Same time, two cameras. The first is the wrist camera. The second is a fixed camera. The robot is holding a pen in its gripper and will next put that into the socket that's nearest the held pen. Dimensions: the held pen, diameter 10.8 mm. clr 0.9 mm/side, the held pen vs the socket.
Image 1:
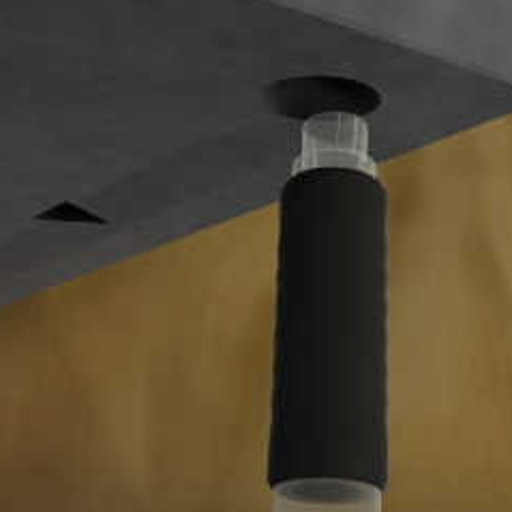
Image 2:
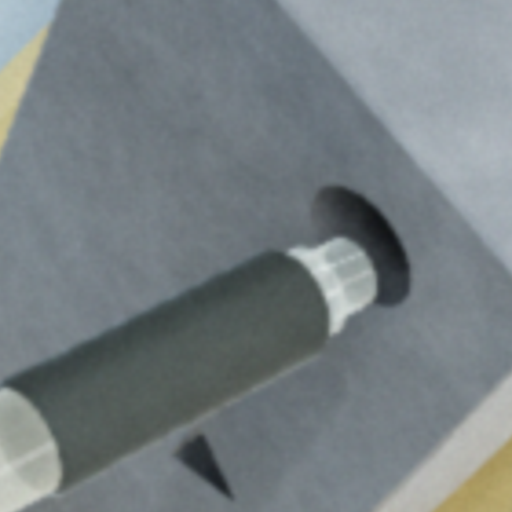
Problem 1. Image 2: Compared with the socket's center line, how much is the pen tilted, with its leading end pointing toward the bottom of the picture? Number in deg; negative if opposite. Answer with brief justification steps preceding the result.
Leading end at (350, 271)
30 mm back along its center line: (90, 407)
If it were straight, that would be at (98, 447)
The difference has a component of 36.9 px toward the top of the picture
At about 11.74 px/mm, that's 36.9 / 11.74 = 3.1 mm
Its back end leans asin(3.1 / 30) = 6° that way, so its leading end points toward the bottom of the picture
Answer: +6
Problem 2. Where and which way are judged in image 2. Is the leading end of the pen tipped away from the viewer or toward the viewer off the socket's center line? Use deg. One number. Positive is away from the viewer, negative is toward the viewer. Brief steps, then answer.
If it were straight, the pen would be seen about 60° from end-on
It's seen about 55° from end-on
Its back end leans 60 - 55 = 5° toward the viewer, so its leading end points away from the viewer
Answer: +5
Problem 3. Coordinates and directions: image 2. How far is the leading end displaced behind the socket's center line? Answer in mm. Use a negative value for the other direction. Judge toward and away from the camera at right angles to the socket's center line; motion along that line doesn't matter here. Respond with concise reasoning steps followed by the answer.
Image 2: leading end at (350, 271), socket at (360, 246)
Image 1: leading end at (335, 127), socket at (319, 99)
Let g be the gap along the axis, d the offset away from image 2's camera, and s the offset downward in image 2
s ≈ 1.4 mm
In image 2 it looks 2.0 mm out along the axis: 0.86 g + 0.51 d = 2.0
In image 1 it looks 1.7 mm across the axis (right is positive): -0.72 d + 0.69 s = 1.7
Solving: g = 2.9 mm, d = -1.0 mm
Answer: -1.0
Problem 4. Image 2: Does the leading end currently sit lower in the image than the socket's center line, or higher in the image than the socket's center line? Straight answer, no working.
Lower
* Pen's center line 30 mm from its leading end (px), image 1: (328, 414)
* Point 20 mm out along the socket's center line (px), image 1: (314, 290)
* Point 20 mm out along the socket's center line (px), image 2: (196, 359)
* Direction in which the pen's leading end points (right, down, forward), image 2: [0.81, -0.41, 0.42]
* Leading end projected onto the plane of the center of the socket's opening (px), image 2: (373, 255)
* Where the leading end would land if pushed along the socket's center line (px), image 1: (335, 101)
